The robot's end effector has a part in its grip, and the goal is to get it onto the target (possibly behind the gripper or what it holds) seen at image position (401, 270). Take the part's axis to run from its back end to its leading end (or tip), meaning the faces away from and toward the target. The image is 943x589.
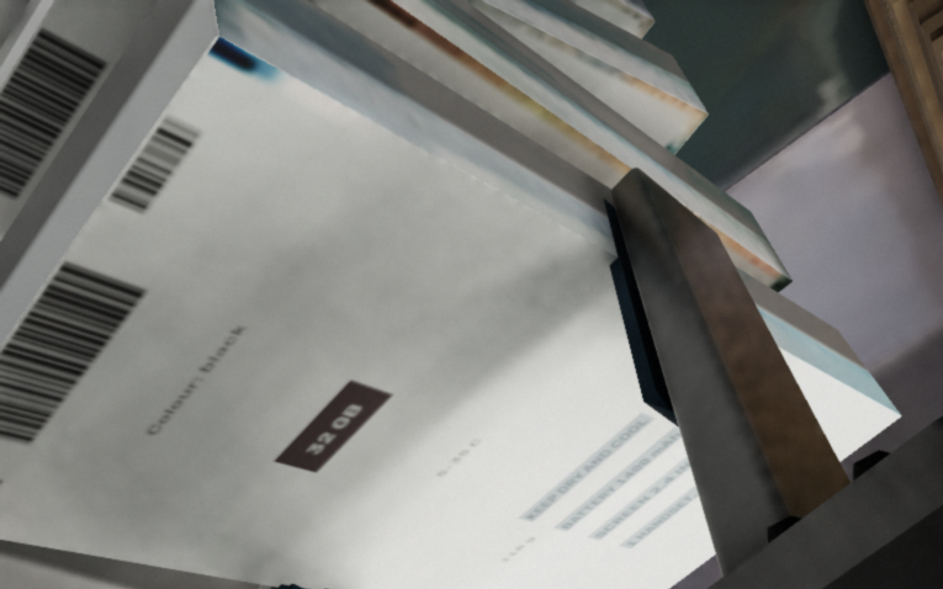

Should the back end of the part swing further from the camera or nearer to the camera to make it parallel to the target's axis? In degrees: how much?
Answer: nearer, 1.0°
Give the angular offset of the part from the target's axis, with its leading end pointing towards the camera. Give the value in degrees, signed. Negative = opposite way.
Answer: 1.0
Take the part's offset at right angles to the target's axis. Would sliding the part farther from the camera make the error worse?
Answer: Yes
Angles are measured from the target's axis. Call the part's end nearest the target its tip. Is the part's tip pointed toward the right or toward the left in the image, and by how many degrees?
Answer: Toward the left, 4.6°
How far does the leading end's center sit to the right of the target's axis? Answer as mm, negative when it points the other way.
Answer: 5
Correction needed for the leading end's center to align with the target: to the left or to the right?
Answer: left
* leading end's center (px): (446, 354)
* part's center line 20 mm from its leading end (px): (475, 439)
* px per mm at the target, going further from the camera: 3.7
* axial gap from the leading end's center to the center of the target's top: 20 mm
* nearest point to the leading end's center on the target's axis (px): (416, 345)
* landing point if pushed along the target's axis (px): (429, 280)
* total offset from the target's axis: 7 mm
